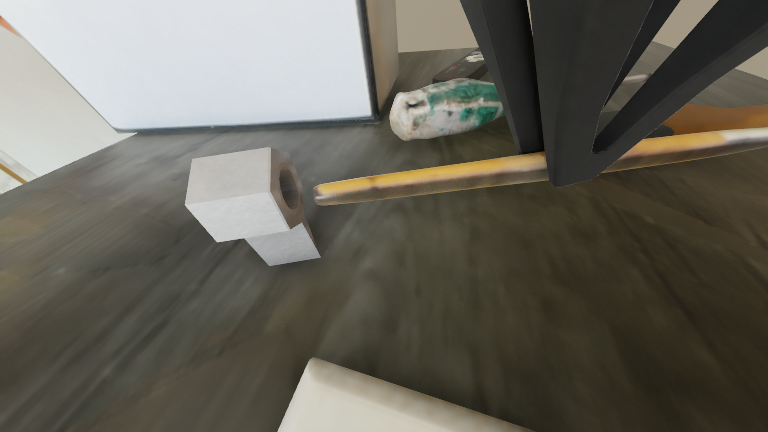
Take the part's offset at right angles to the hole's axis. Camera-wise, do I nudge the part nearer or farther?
nearer
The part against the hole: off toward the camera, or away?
away
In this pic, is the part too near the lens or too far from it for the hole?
Too far
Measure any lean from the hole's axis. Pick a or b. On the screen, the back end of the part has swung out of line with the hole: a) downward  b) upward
a
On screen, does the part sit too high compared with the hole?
No
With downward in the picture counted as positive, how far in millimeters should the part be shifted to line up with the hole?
-4 mm
